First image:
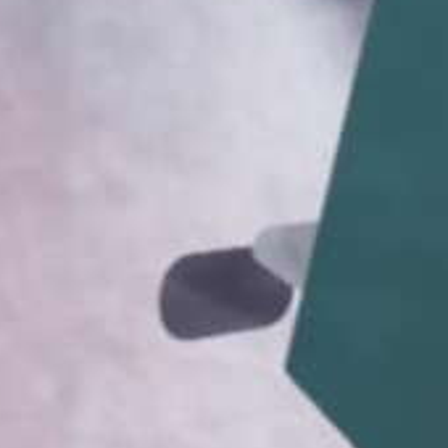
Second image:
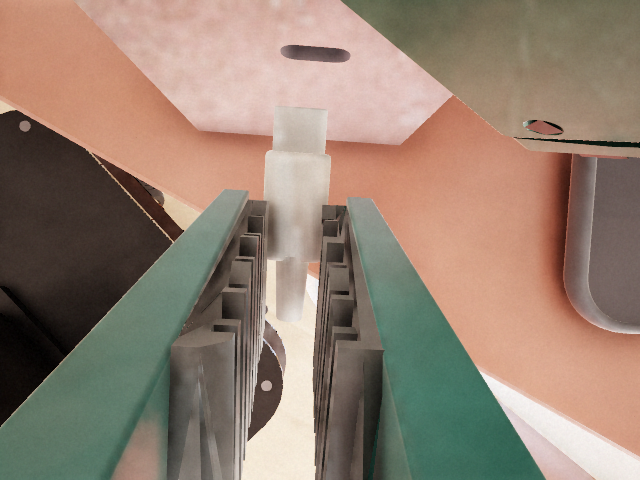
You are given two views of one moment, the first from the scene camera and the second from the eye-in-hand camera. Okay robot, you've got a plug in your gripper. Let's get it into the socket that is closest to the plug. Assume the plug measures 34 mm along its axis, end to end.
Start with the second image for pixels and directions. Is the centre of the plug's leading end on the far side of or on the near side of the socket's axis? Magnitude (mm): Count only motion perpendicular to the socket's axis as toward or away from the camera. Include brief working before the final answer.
The second image: leading end at [301, 107], socket at [315, 54]
The first image: leading end at [305, 237], socket at [229, 291]
Let g be the gap along the axis, d the offset away from the second image's camera, and s the offset to the right in the second image
s ≈ -1.7 mm
In the second image it looks 7.8 mm out along the axis: 0.93 g + 0.36 d = 7.8
In the first image it looks -4.9 mm across the axis (down is positive): 0.9 d - 0.44 s = -4.9
Solving: g = 10.8 mm, d = -6.3 mm
=> Near side, 6.3 mm

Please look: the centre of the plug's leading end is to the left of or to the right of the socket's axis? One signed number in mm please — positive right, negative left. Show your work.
Leading end at [301, 107], socket at [315, 54]
Gap along the axis ≈ 10.8 mm
Pushed straight in, it lands at [305, 37]
Its miss has a component of 10.7 px left
Scale that way ≈ 6.25 px/mm
Offset = 10.7 / 6.25 = 1.7 mm
=> -1.7

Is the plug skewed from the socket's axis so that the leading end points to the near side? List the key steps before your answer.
If it were straight, the plug would be seen about 75° from end-on
It's seen about 87° from end-on
Its back end leans 87 - 75 = 12° to the far side, so its leading end points to the near side
=> Yes

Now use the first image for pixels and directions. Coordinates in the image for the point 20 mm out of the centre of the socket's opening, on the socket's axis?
[430, 376]

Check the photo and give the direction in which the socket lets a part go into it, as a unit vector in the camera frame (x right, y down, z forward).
[-0.44, -0.17, 0.88]

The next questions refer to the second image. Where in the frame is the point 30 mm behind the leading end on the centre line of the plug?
[290, 293]

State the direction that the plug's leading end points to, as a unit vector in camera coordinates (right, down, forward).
[0.07, -0.98, -0.21]

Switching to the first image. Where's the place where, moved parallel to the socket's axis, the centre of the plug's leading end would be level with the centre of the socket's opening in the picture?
[210, 208]

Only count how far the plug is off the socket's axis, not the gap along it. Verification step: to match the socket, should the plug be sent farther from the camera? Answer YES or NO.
YES
